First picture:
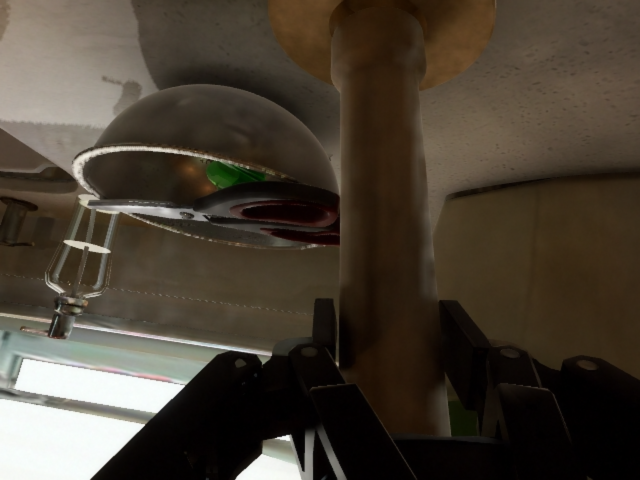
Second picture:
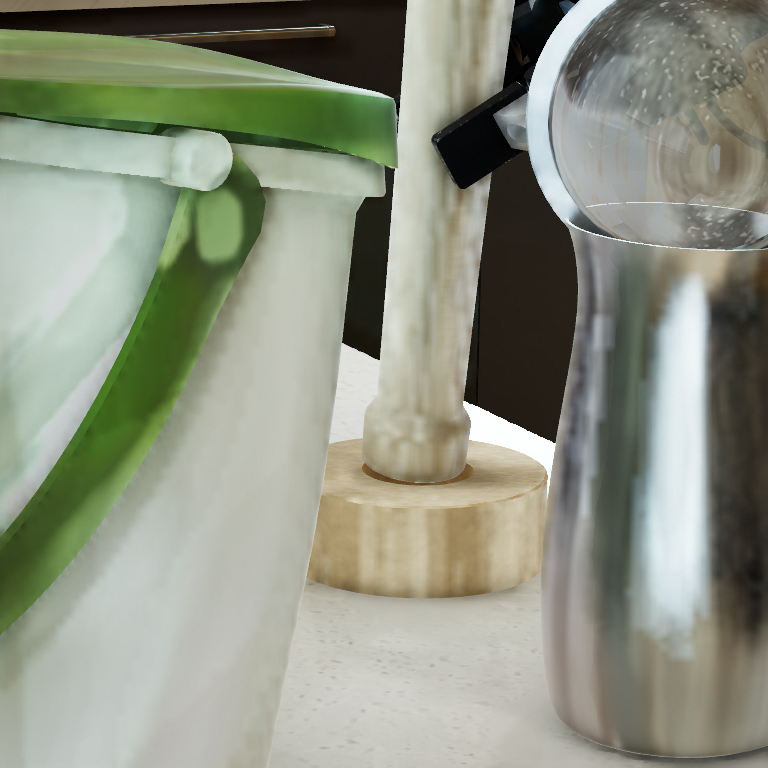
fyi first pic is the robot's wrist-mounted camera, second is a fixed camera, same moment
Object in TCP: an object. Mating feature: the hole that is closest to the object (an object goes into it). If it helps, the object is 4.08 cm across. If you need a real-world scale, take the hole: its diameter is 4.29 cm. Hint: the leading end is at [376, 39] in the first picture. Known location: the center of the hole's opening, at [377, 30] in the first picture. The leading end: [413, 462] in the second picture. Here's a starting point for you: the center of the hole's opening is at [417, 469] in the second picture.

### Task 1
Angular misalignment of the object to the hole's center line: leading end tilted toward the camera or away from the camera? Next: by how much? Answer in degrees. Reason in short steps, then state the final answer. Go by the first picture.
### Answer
Leading end at [376, 39]
50 mm back along its center line: [381, 139]
If it were straight, that would be at [363, 139]
The difference has a component of 1.3 px toward the camera
At about 1.22 px/mm, that's 1.3 / 1.22 = 1.1 mm
Its back end leans asin(1.1 / 50) = 1° that way, so its leading end points away from the camera
Answer: Away, 1°
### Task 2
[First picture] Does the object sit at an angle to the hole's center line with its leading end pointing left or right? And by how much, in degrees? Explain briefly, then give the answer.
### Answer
Leading end at [376, 39]
50 mm back along its center line: [381, 139]
If it were straight, that would be at [363, 139]
The difference has a component of 17.7 px right
At about 2.45 px/mm, that's 17.7 / 2.45 = 7.2 mm
Its back end leans asin(7.2 / 50) = 8° that way, so its leading end points left
Answer: Left, 8°
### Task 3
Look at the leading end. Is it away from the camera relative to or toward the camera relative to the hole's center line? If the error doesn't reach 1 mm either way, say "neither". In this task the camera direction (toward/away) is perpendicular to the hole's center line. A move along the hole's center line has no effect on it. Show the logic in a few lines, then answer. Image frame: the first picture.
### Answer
The first picture: leading end at [376, 39], hole at [377, 30]
The second picture: leading end at [413, 462], hole at [417, 469]
Let g be the gap along the axis, d the offset away from the first picture's camera, and s the offset to the right in the first picture
s ≈ 0.3 mm
In the first picture it looks 3.5 mm out along the axis: 0.75 g + 0.66 d = 3.5
In the second picture it looks 2.4 mm out along the axis: 0.96 g - 0.11 d - 0.26 s = 2.4
Solving: g = 2.8 mm, d = 2.1 mm
Answer: Away
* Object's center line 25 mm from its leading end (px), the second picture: [419, 401]
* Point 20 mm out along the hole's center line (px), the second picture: [418, 417]
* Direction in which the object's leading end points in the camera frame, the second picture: [-0.09, 0.93, 0.37]
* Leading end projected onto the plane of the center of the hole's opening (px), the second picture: [412, 470]
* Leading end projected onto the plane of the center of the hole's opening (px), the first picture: [377, 33]
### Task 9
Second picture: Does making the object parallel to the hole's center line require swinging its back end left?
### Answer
Yes
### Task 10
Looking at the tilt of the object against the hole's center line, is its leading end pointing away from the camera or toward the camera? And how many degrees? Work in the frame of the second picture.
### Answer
Away, 7°
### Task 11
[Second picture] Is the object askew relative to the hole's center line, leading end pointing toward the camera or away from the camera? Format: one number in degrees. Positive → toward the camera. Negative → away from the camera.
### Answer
-7
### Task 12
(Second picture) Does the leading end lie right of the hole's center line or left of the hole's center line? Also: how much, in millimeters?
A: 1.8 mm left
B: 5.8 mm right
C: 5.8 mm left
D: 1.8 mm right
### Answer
A
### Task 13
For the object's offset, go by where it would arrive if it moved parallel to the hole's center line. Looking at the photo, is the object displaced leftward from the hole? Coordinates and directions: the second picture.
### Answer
Yes
